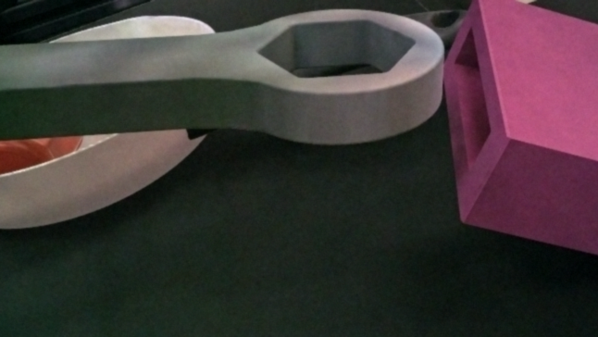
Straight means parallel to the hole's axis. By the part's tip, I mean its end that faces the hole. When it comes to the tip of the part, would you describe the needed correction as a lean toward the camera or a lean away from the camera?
Away
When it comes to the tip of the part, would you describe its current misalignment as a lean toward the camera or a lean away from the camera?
Toward
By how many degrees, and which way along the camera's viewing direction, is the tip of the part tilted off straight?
2° toward the camera
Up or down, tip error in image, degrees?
Up 18°
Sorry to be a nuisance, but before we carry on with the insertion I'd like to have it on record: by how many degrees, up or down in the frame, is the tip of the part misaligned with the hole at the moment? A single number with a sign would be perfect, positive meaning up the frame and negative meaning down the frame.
+18°
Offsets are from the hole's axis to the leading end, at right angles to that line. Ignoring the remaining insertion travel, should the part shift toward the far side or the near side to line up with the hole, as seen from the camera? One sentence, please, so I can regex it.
It should shift toward the far side.
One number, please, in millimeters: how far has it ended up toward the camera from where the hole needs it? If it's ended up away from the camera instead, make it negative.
+16 mm
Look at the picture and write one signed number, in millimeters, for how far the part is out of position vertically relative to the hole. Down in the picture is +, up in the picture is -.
-4 mm
